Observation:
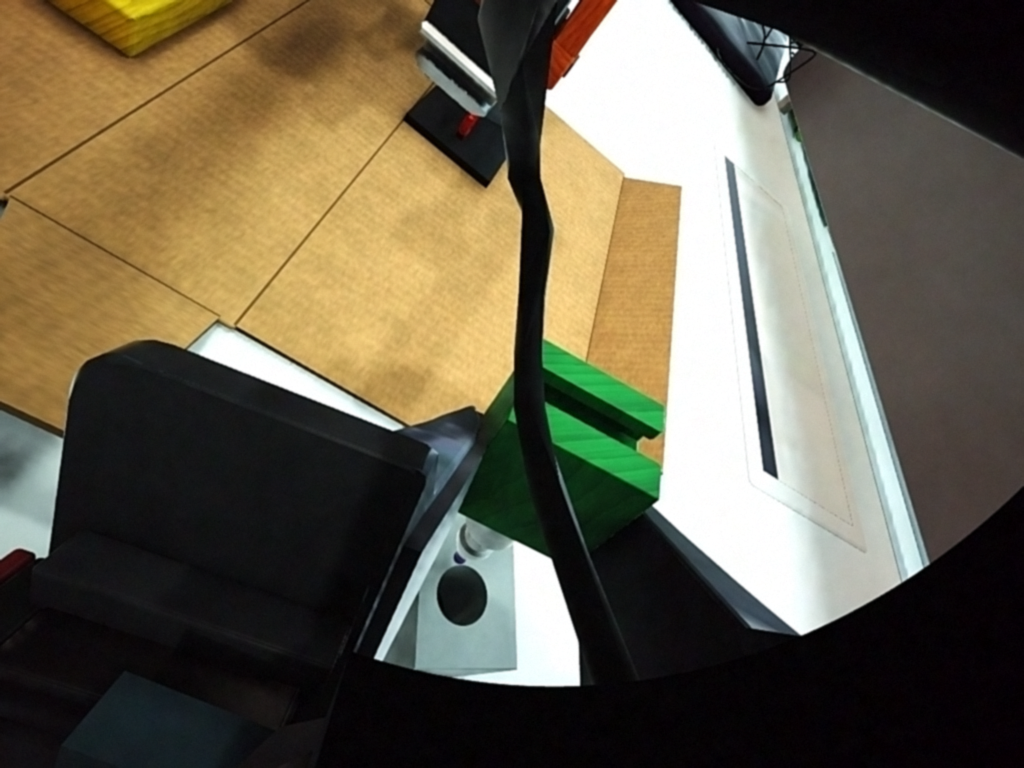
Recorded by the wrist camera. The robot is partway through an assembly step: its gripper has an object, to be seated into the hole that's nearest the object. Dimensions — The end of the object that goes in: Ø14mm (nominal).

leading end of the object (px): (457, 559)
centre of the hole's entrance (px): (462, 594)
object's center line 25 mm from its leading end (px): (494, 520)
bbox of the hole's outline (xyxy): [436, 564, 487, 625]
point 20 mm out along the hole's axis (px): (502, 581)
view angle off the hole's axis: 30 degrees
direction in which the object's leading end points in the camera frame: [-0.42, 0.60, 0.68]
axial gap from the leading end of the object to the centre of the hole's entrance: 3.1 mm
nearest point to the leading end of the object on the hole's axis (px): (468, 592)
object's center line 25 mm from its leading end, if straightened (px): (508, 538)
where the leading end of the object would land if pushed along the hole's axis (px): (452, 562)

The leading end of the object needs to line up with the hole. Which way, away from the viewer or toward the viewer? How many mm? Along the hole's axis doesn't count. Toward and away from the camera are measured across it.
0.1 mm away

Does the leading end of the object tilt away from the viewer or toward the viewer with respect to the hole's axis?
away

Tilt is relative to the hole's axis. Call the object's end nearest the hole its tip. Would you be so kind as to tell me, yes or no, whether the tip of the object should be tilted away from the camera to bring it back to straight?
No

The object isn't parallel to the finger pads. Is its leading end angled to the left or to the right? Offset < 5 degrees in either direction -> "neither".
neither

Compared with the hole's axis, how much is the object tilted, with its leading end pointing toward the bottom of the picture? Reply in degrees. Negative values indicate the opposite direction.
+12

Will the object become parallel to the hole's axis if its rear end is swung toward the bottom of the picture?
yes
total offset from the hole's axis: 8.9 mm
